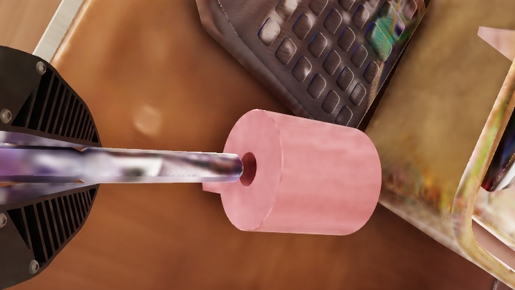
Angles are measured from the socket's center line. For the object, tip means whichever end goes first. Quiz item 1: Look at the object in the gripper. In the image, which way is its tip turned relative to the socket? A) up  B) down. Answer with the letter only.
A
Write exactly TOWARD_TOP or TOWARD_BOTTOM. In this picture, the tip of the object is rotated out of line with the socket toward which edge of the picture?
TOWARD_TOP
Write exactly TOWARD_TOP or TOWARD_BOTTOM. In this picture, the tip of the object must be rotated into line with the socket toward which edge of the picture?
TOWARD_BOTTOM
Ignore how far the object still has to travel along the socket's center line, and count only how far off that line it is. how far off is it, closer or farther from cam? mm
farther, 3.8 mm
